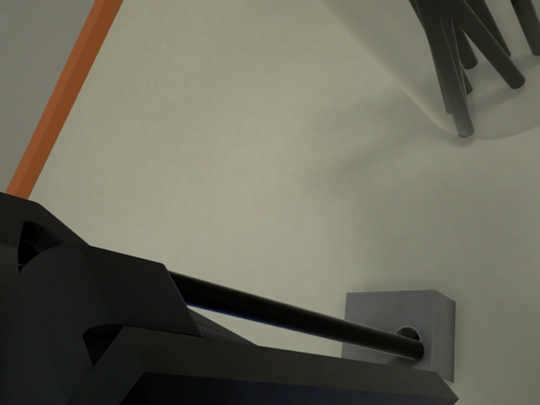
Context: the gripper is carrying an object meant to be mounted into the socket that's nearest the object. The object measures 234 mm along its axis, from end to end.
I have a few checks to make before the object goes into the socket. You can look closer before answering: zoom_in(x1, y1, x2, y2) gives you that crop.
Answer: zoom_in(350, 300, 450, 400)
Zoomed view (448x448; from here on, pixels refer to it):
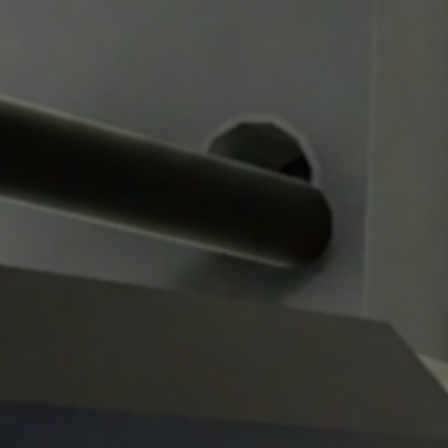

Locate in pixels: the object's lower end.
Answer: (294, 223)

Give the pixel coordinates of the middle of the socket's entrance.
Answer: (253, 184)

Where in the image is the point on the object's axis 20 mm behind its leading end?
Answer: (183, 195)

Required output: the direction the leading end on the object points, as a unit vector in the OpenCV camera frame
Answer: [0.69, 0.30, 0.66]

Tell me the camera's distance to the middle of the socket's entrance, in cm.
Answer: 29.4 cm

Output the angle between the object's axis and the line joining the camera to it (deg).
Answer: 32

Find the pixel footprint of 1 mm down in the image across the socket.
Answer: 9.7

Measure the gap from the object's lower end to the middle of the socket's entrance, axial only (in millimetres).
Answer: 2.9

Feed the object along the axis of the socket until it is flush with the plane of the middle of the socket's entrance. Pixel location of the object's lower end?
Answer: (307, 228)

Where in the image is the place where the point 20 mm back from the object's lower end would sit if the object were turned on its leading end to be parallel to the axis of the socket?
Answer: (201, 186)

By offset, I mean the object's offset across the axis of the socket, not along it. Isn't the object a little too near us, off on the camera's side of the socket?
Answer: Yes

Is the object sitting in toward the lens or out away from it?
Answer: in

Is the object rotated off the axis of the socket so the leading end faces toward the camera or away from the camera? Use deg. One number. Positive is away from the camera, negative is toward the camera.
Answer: -4

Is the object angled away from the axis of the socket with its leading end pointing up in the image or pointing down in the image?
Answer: up

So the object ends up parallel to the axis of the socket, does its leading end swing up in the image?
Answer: no

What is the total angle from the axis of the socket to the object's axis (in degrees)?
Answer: 6
